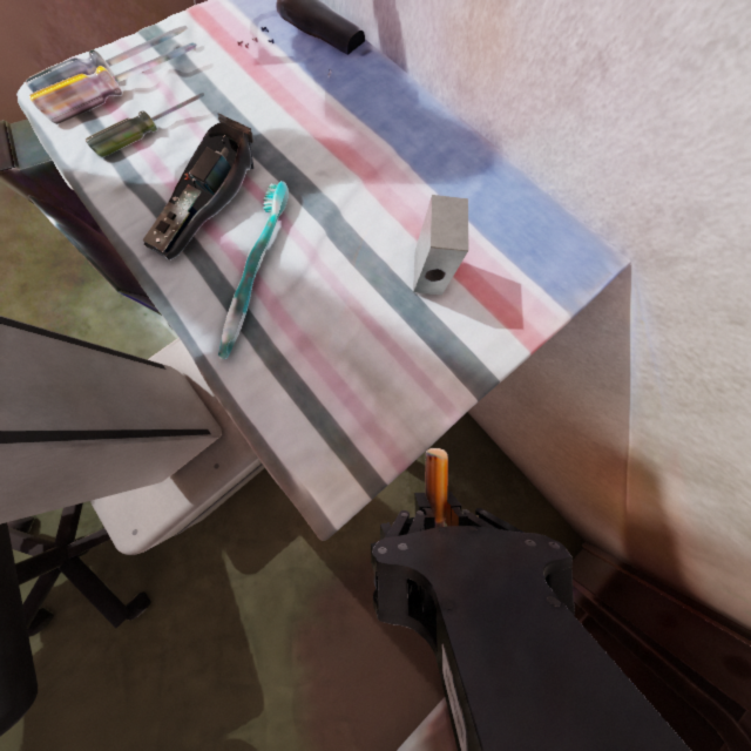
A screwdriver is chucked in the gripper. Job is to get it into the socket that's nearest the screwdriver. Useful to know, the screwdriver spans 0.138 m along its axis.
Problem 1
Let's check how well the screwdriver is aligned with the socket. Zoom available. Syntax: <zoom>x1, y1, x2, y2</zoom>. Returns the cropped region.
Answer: <zoom>230, 170, 650, 590</zoom>
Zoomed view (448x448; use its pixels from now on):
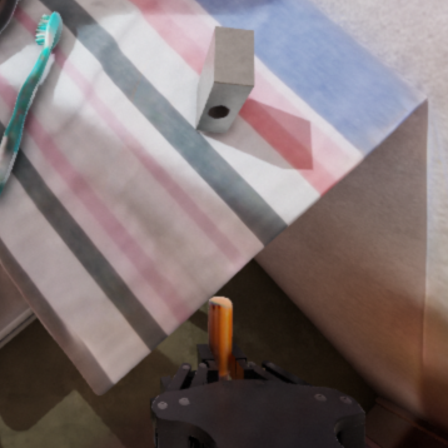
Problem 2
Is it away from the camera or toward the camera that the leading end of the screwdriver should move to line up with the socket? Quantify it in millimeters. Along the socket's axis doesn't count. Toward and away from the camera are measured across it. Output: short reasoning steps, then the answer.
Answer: Leading end at [220, 298], socket at [218, 112]
Gap along the axis ≈ 138.2 mm
Pushed straight in, it lands at [223, 110]
Its miss has a component of 1.6 px toward the camera
Scale that way ≈ 0.8 px/mm
Offset = 1.6 / 0.8 = 2.0 mm
So: Away, 2.0 mm
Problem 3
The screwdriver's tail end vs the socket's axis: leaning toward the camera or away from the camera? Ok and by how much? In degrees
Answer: Away, 15°
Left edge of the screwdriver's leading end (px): [210, 297]
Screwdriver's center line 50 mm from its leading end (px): [219, 373]
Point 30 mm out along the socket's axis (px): [217, 147]
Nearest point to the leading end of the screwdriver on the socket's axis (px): [214, 297]
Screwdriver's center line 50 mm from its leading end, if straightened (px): [218, 383]
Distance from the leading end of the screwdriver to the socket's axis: 4.0 mm
